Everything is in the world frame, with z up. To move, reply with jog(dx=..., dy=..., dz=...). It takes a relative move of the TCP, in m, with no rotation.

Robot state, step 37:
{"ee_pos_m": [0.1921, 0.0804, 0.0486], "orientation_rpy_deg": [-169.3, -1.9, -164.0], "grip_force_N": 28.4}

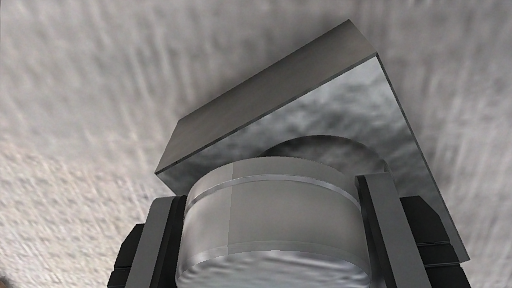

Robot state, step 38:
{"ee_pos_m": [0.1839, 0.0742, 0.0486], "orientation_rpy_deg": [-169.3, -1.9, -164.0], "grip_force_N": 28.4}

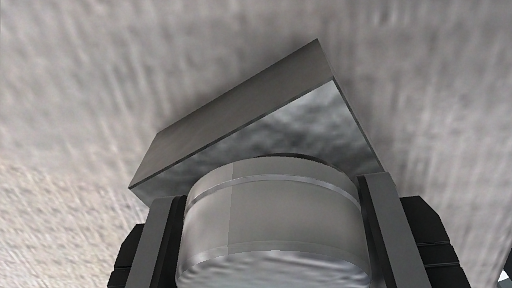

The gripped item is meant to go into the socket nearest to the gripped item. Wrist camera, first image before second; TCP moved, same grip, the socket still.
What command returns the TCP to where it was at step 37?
jog(dx=0.0082, dy=0.0062, dz=0.0000)

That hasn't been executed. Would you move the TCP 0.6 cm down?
jog(dx=0.0000, dy=0.0000, dz=-0.0060)

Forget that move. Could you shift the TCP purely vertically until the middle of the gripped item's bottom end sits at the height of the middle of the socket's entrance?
jog(dx=0.0000, dy=0.0000, dz=-0.0131)
